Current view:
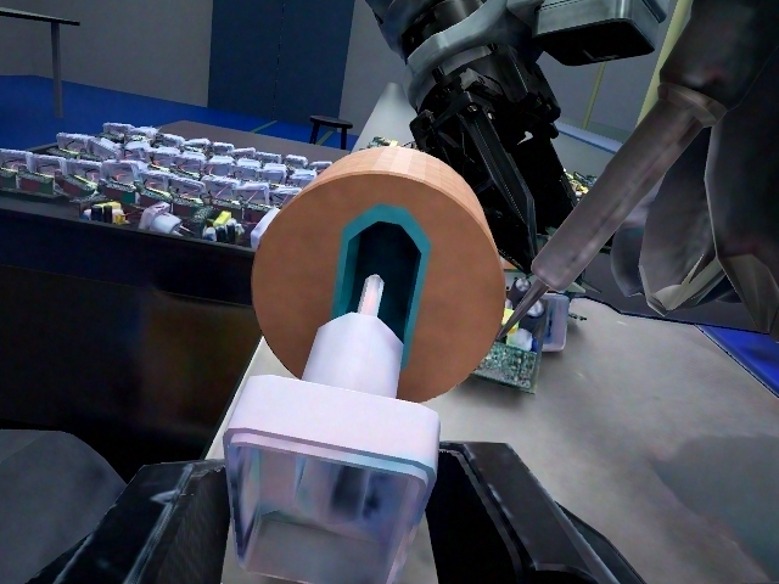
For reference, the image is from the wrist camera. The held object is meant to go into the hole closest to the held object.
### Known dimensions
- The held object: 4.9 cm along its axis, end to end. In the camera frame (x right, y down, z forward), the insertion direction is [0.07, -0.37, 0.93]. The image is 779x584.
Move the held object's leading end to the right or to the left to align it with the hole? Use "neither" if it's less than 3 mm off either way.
neither

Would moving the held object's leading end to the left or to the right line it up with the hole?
Right

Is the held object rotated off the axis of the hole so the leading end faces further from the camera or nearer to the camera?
Nearer

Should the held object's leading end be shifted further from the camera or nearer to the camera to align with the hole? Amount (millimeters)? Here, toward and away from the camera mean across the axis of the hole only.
0.4 mm nearer
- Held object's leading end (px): (370, 311)
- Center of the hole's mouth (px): (376, 300)
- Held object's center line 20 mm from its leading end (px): (353, 383)
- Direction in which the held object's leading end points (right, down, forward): [0.13, -0.65, 0.75]
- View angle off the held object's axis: 44°
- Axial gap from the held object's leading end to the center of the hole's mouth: 5.7 mm
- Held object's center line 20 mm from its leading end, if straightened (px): (358, 355)
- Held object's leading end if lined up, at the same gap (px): (373, 310)
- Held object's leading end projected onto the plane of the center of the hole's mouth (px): (372, 301)
